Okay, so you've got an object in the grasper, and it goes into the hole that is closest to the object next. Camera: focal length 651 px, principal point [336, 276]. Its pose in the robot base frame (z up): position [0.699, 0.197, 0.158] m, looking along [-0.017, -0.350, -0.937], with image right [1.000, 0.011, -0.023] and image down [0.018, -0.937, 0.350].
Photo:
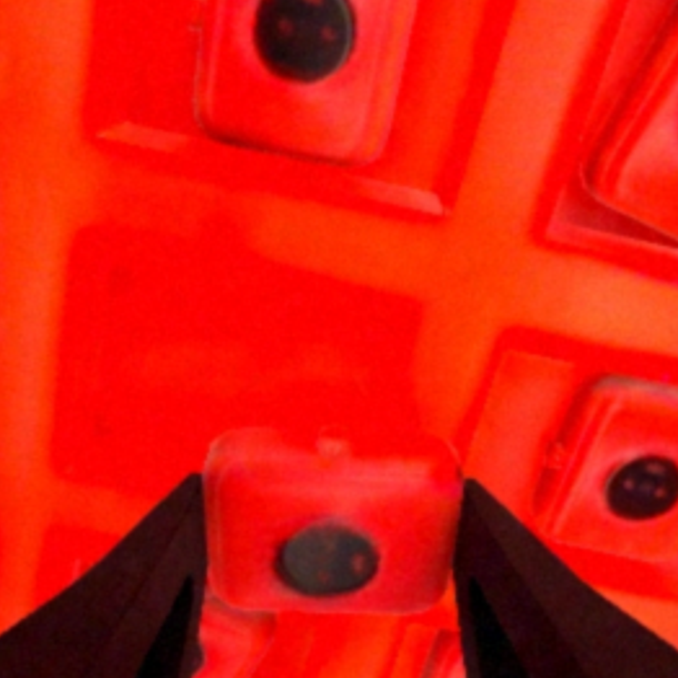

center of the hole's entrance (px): [232, 404]
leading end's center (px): [331, 506]
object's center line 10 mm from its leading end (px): [331, 553]
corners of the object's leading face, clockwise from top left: [205, 421], [463, 429], [440, 580], [214, 574]
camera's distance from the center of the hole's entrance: 13.0 cm
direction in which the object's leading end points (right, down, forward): [0.00, -0.42, 0.91]
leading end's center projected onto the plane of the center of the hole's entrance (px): [334, 443]
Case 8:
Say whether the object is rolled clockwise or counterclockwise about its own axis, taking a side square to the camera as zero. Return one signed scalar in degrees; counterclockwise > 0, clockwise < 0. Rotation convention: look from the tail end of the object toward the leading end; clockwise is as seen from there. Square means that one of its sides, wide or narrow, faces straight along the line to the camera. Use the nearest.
-2
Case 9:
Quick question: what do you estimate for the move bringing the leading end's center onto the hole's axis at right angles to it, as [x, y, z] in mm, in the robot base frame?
[-19.8, 8.4, 0.0]
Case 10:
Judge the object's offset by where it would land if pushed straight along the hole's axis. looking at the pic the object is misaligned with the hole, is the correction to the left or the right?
to the left
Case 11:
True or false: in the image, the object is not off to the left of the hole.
True
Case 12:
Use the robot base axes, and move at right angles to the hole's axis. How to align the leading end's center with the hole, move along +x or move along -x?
-x
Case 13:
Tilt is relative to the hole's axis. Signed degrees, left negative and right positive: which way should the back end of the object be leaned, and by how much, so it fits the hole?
-2°
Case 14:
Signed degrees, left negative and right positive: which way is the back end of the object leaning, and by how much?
+2°
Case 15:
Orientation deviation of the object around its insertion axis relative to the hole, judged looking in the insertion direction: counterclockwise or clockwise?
counterclockwise
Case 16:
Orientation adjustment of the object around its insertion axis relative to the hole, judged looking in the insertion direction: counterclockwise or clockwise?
clockwise
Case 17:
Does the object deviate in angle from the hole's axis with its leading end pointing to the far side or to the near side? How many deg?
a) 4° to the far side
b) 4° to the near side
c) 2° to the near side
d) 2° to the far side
b
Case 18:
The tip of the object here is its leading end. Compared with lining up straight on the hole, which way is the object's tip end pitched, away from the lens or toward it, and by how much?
Toward the lens, 4°
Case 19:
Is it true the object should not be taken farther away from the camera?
Yes
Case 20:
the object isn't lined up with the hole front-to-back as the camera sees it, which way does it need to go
forward, toward the camera
